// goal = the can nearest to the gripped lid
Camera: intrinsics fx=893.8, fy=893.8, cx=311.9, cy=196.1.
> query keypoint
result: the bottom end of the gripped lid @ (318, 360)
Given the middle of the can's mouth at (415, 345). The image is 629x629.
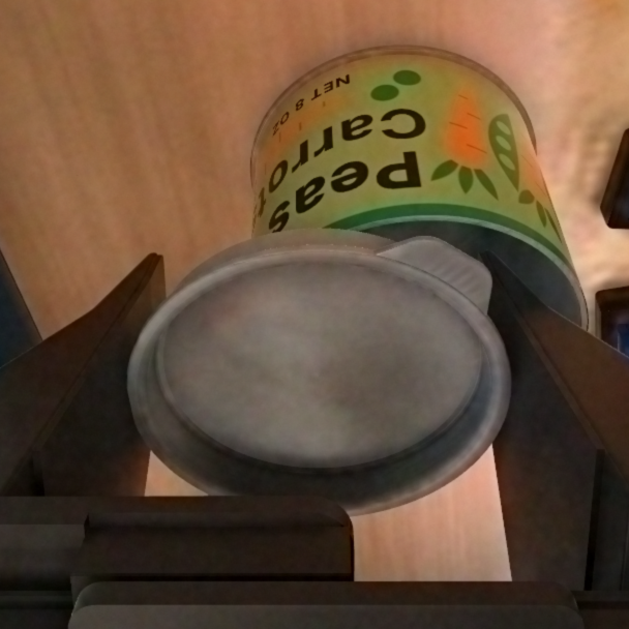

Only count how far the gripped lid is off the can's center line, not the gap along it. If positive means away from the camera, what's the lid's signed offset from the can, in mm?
-4.5 mm

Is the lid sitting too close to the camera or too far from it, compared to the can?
Too close

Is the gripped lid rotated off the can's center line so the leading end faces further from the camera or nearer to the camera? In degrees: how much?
4.5° further

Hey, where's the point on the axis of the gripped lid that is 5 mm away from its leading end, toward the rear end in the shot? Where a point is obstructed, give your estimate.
(318, 380)

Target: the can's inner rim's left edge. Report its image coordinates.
(252, 356)

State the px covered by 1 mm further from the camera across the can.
3.6

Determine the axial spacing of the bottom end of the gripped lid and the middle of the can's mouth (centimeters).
0.59

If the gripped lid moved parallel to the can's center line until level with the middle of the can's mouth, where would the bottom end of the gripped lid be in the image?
(318, 335)

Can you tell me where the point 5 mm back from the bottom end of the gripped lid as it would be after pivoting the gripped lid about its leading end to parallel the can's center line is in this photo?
(319, 382)

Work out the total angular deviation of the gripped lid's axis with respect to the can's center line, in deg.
4.5
